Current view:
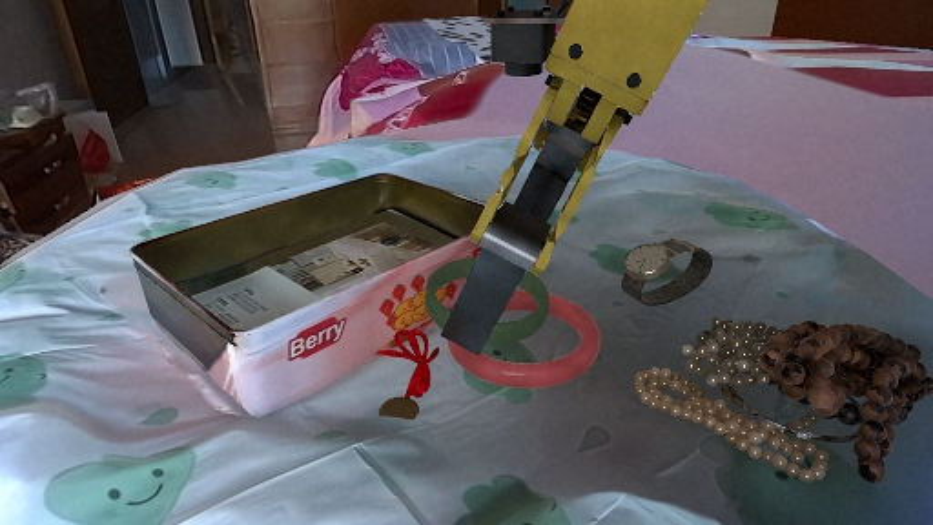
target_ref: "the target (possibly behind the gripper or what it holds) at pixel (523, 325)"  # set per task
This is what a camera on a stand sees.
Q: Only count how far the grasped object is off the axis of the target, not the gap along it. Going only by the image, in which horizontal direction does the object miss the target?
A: Leftward
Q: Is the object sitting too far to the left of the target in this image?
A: Yes
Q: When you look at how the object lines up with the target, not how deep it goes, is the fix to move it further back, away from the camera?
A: No
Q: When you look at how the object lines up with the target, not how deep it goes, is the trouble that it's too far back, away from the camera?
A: Yes
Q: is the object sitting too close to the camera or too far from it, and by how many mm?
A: too far from the camera, 7 mm
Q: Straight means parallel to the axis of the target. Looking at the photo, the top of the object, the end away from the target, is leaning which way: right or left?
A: right
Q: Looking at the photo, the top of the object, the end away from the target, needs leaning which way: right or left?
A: left
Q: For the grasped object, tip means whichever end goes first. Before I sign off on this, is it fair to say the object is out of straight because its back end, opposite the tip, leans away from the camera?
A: No
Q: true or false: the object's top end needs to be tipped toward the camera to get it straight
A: false
